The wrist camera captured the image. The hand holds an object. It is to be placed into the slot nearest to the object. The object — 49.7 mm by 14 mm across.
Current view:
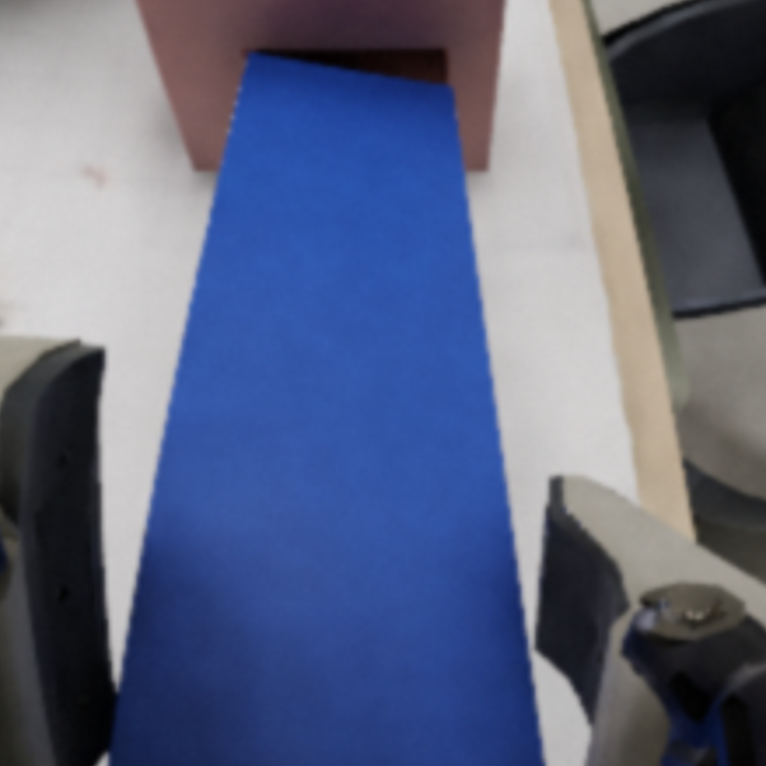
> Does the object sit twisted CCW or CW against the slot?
It sits twisted 13° CW.
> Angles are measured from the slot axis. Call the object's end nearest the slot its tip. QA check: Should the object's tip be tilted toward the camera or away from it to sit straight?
The tip should be tilted 15° toward the camera.
